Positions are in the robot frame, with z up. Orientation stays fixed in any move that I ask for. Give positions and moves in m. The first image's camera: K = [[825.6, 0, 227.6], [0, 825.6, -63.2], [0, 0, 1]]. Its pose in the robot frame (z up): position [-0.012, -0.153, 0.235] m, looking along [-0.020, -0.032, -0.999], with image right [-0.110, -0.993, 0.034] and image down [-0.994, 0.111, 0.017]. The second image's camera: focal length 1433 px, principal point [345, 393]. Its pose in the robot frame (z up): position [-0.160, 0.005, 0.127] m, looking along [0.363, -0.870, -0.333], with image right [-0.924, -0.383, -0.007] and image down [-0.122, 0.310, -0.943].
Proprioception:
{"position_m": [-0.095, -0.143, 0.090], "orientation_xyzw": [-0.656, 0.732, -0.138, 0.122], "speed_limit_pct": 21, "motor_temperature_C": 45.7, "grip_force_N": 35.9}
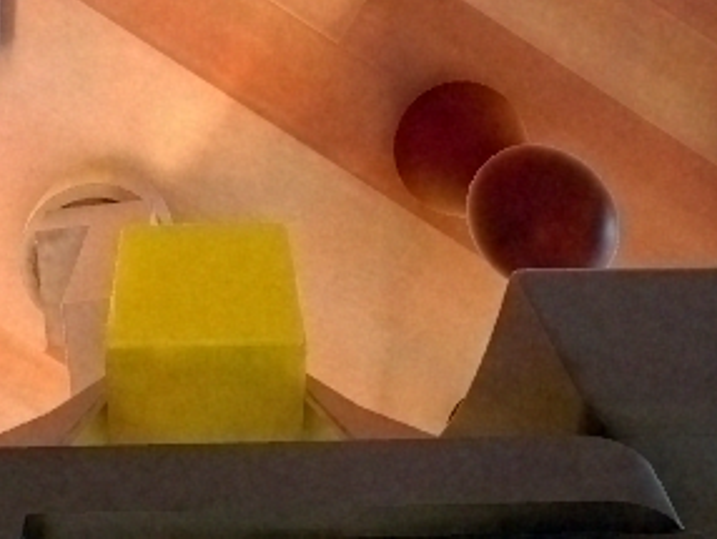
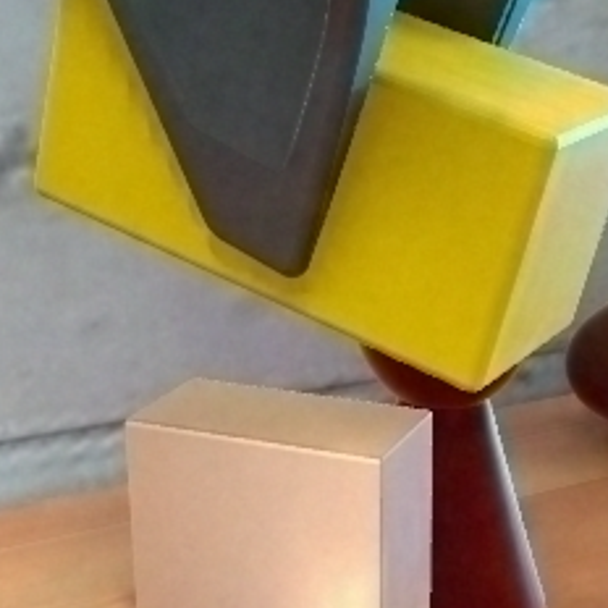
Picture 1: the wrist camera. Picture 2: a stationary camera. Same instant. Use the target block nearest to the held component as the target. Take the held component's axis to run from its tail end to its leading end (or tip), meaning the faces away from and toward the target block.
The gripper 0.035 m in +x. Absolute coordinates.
[-0.060, -0.143, 0.090]
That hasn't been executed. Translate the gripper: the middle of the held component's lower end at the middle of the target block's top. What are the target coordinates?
[-0.101, -0.123, 0.079]
